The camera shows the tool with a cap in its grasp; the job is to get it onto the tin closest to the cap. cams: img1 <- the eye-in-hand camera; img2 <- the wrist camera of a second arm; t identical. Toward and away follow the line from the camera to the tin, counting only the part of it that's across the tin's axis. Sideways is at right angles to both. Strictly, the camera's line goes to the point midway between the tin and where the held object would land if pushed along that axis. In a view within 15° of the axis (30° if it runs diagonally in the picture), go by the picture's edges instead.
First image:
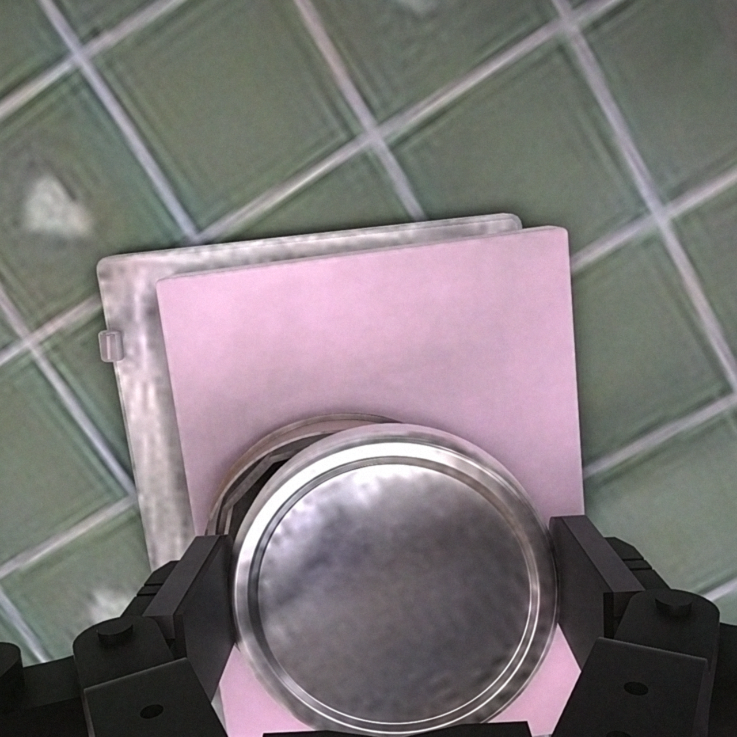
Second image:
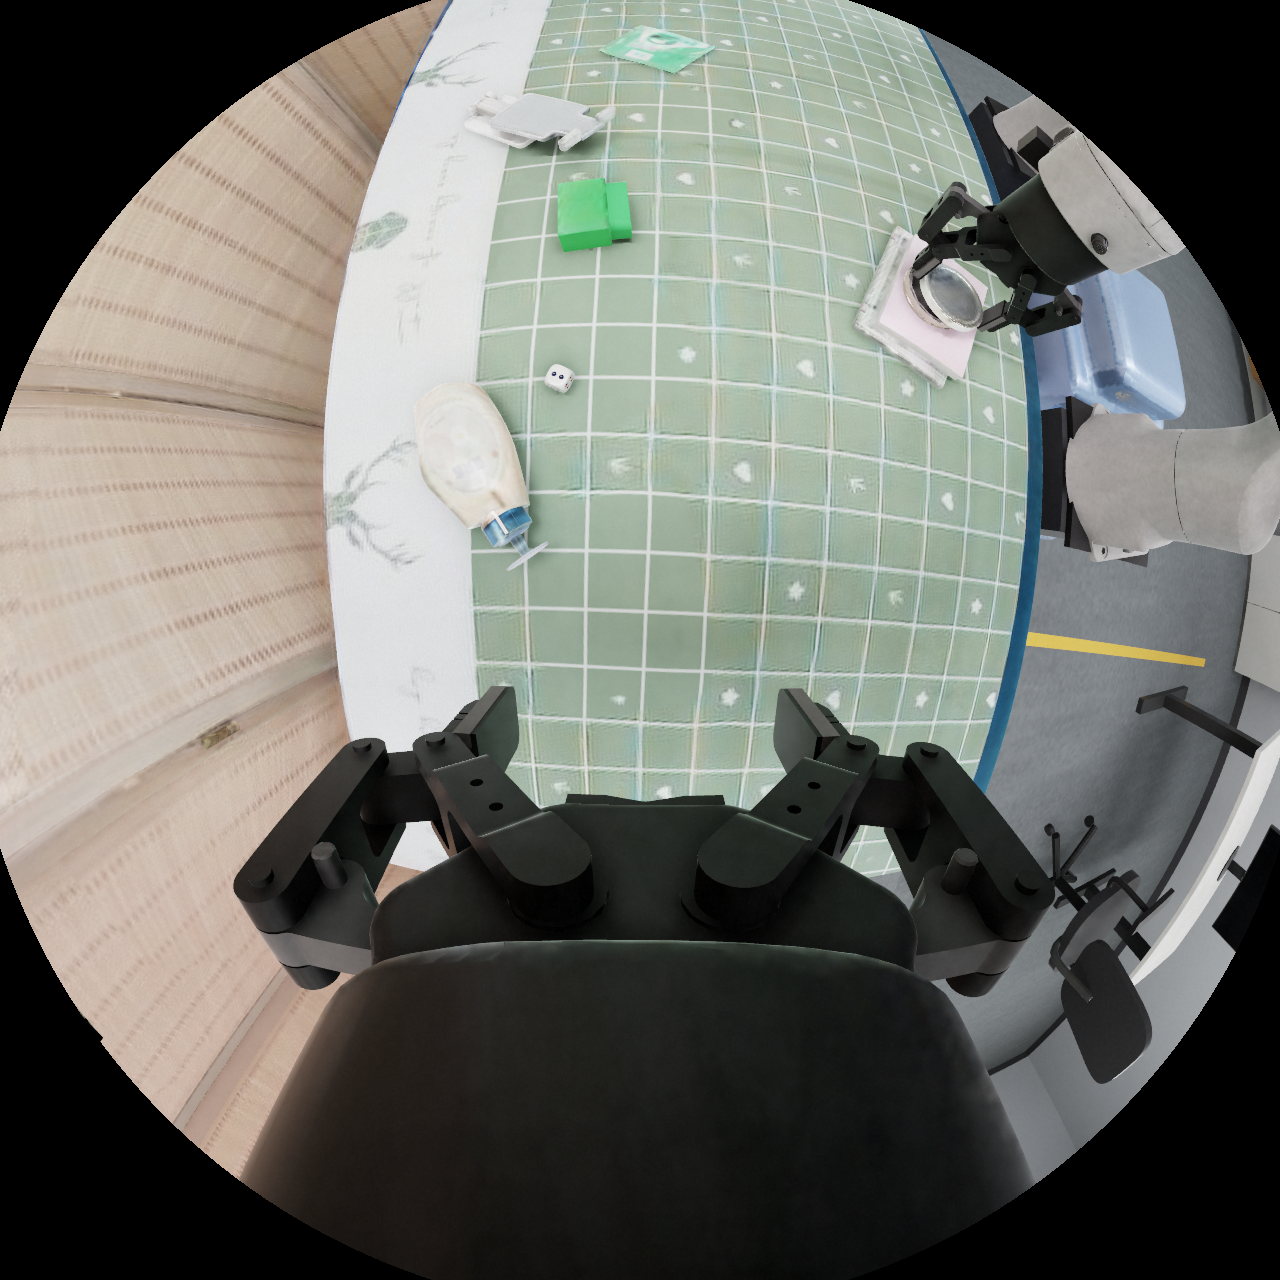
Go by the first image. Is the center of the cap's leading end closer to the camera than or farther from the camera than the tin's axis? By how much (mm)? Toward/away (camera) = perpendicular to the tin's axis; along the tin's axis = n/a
1 mm closer

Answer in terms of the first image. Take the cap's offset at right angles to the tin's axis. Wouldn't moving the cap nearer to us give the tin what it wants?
No

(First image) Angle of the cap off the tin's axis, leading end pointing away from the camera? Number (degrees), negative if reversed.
+6

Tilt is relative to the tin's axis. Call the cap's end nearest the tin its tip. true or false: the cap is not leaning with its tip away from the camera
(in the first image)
false

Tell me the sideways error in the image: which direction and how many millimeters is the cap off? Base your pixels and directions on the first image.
Right, 10 mm

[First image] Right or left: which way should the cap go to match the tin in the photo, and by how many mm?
Left, 10 mm
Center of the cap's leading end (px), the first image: x=392, y=578
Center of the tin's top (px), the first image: x=347, y=569
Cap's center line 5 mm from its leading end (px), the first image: x=393, y=589
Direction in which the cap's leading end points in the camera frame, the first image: [0.02, -0.13, 0.99]
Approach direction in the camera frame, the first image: [0.03, -0.23, 0.97]
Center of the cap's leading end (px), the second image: x=949, y=298
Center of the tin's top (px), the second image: x=939, y=293
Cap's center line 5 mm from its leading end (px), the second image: x=953, y=296
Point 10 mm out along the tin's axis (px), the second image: x=944, y=289
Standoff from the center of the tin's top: 4 mm
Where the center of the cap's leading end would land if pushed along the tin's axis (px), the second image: x=947, y=300
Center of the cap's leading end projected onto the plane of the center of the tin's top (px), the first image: x=392, y=568
